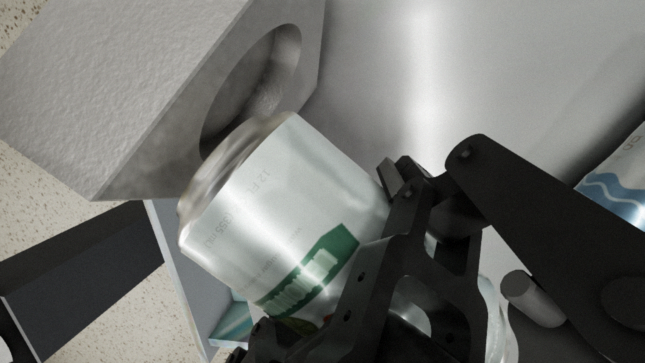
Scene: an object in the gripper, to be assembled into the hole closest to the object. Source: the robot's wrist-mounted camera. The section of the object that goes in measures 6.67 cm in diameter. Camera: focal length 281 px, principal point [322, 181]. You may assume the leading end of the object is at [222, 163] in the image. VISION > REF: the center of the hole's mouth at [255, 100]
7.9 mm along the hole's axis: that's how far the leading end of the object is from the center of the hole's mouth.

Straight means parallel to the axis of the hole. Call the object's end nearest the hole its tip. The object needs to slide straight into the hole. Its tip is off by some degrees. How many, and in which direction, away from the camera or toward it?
4 degrees, toward the camera.
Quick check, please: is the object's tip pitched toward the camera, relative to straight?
Yes
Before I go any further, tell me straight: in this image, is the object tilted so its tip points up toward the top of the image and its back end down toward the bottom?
Yes
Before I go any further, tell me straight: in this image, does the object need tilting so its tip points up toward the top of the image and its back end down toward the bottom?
No
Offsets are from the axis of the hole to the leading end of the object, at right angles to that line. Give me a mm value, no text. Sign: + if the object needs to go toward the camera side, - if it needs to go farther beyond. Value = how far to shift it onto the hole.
-11.2
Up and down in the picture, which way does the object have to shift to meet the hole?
Up
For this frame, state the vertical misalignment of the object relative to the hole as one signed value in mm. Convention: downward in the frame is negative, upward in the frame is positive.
-28.7 mm
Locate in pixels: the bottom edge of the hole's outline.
[208, 164]
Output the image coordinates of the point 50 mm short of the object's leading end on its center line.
[321, 242]
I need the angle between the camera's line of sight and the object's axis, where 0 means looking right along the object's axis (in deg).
78°
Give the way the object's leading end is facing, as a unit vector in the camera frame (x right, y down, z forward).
[-0.77, -0.63, -0.09]
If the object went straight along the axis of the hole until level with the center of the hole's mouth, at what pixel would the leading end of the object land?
[205, 151]
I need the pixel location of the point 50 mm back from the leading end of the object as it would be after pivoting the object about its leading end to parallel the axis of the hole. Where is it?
[327, 238]
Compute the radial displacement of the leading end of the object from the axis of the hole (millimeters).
30.8 mm
